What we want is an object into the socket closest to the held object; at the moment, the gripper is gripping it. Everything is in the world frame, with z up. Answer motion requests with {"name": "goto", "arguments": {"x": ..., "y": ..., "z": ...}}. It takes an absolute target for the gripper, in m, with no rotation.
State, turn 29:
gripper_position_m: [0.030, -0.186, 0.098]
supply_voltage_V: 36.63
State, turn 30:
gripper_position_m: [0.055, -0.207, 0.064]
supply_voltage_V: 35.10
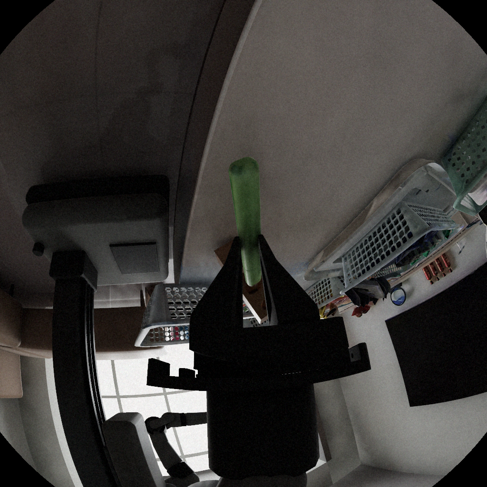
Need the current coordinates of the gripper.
[0.055, -0.207, 0.064]

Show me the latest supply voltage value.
35.10 V

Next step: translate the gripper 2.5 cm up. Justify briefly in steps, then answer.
Now at [0.055, -0.207, 0.064]
Move by [0.000, 0.000, 0.025]
x: 0.055 + 0.000 = 0.055
y: -0.207 + 0.000 = -0.207
z: 0.064 + 0.025 = 0.089
Answer: {"name": "goto", "arguments": {"x": 0.055, "y": -0.207, "z": 0.089}}

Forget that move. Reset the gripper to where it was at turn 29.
{"name": "goto", "arguments": {"x": 0.030, "y": -0.186, "z": 0.098}}
